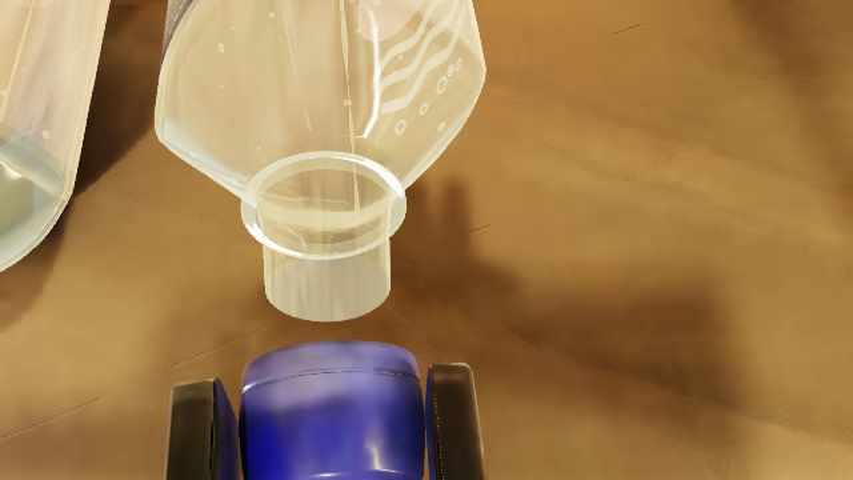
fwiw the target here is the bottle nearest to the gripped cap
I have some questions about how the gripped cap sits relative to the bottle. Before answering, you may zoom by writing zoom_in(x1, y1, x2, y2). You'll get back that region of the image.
zoom_in(140, 160, 460, 480)
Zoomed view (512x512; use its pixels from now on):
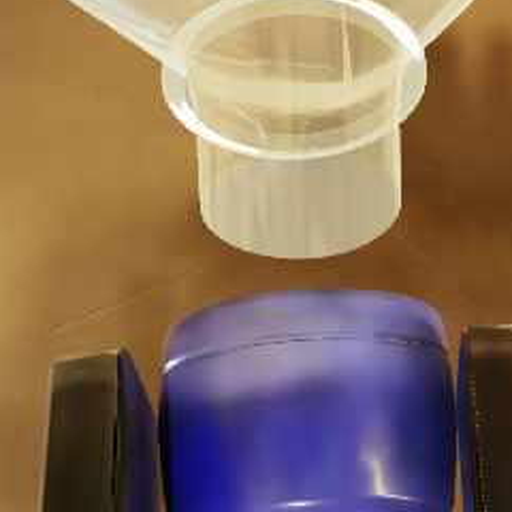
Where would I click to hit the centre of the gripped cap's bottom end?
(305,326)
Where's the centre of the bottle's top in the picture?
(302,206)
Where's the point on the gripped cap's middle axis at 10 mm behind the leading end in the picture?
(309,419)
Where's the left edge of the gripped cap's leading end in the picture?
(164,335)
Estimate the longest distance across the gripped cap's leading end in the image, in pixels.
279
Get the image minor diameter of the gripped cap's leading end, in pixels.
71
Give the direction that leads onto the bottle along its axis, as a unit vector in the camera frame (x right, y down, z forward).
[-0.11, -0.80, 0.59]
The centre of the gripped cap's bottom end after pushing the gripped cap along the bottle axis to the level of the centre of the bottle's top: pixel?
(300,215)
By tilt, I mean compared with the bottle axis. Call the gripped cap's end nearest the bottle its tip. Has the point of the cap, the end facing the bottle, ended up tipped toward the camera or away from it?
Toward the camera
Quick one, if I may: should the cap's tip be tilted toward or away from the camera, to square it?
Away
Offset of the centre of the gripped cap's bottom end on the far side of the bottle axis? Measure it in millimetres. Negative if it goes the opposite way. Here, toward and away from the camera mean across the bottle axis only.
+1.8
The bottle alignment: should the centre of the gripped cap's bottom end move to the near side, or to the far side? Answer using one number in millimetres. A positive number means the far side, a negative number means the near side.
-1.8
